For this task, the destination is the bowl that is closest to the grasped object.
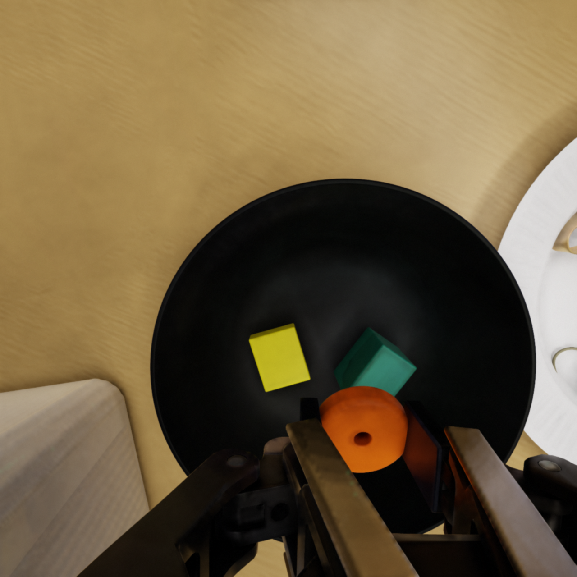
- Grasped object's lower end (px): [359, 421]
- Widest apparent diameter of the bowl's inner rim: 377 px
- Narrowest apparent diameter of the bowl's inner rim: 362 px
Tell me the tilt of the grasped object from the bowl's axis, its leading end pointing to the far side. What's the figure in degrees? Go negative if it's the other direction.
-15.6
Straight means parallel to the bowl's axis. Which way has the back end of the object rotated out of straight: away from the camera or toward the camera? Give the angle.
Away from the camera, 15.6°
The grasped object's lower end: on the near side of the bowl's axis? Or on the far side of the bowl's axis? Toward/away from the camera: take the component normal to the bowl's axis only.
Far side
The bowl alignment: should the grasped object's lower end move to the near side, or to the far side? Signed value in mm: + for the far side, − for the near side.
-12
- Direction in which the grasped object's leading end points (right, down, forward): [0.01, -0.40, 0.92]
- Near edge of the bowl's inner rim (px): [280, 194]
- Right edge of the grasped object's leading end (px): [403, 410]
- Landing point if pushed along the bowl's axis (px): [352, 400]
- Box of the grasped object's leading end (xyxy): [313, 384, 404, 455]
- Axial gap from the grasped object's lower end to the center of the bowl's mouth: 21 mm
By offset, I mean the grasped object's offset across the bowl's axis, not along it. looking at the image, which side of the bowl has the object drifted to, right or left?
right
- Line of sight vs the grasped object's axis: 41.8°
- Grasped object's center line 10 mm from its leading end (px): [363, 439]
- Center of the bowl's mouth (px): [341, 376]
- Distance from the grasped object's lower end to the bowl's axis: 12 mm
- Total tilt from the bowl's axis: 16.2°
